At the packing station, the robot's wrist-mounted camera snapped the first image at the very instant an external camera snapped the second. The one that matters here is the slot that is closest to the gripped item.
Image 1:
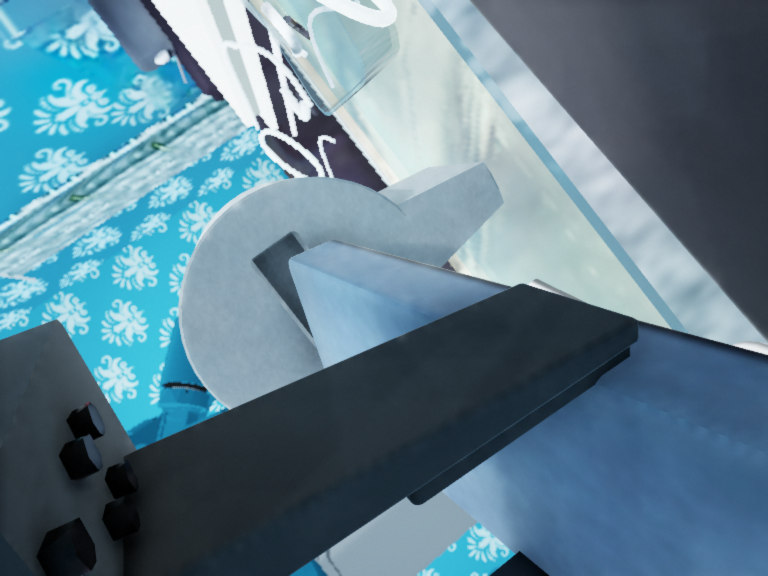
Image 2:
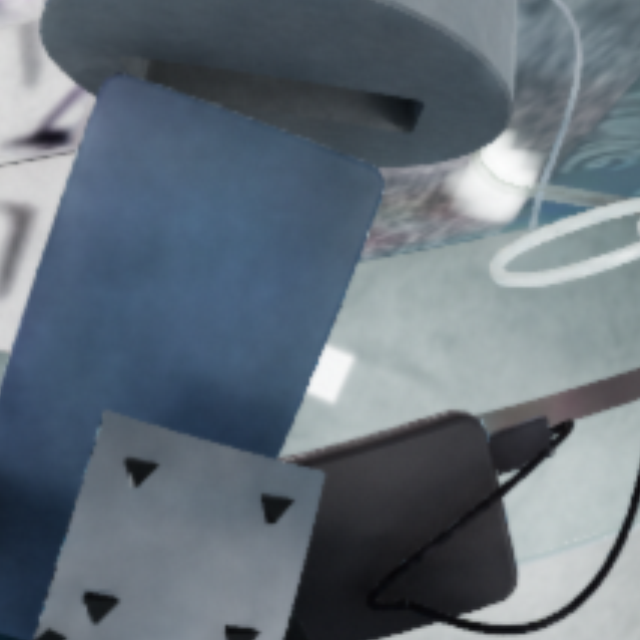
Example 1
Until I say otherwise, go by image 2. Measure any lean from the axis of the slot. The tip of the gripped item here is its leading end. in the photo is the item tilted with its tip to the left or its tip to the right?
right

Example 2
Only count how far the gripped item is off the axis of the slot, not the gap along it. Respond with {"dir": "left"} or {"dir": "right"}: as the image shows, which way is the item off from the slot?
{"dir": "left"}

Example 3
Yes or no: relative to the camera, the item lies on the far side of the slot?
Yes

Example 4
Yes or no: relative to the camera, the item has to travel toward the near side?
Yes

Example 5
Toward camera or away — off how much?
1.3 mm away from the camera.

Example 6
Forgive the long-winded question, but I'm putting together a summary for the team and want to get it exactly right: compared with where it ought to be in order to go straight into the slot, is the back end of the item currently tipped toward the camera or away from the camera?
Away

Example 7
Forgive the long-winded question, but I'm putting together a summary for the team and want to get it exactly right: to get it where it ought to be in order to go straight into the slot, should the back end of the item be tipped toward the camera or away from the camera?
Toward
